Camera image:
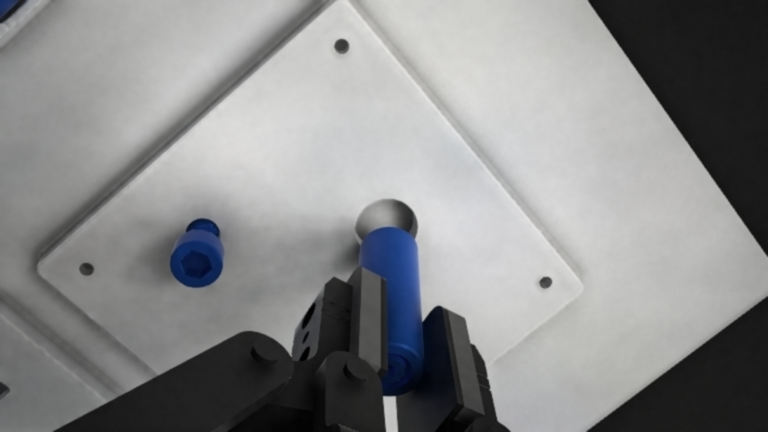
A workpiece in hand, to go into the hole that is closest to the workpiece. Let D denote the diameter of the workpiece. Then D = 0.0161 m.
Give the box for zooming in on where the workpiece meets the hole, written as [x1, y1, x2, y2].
[240, 100, 540, 400]
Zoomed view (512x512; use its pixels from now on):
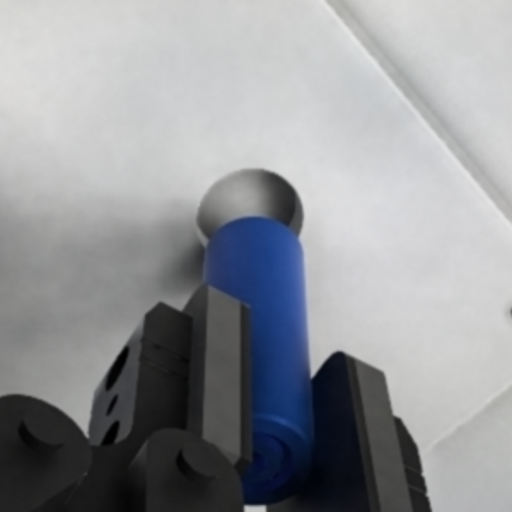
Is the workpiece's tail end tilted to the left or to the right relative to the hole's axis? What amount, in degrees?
left, 10 deg
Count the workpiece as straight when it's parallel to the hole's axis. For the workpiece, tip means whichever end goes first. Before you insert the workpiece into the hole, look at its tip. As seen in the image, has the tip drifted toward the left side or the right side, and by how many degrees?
The right side, 10 degrees
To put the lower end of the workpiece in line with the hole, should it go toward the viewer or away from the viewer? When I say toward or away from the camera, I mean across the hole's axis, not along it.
toward
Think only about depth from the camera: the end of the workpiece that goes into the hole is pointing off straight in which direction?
Toward the camera
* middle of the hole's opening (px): (249, 219)
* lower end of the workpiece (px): (254, 257)
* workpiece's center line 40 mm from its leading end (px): (254, 417)
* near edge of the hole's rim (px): (234, 171)
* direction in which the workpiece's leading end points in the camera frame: [0.01, -0.51, 0.86]
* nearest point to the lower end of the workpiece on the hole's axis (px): (251, 225)
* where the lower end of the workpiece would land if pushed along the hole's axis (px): (252, 251)
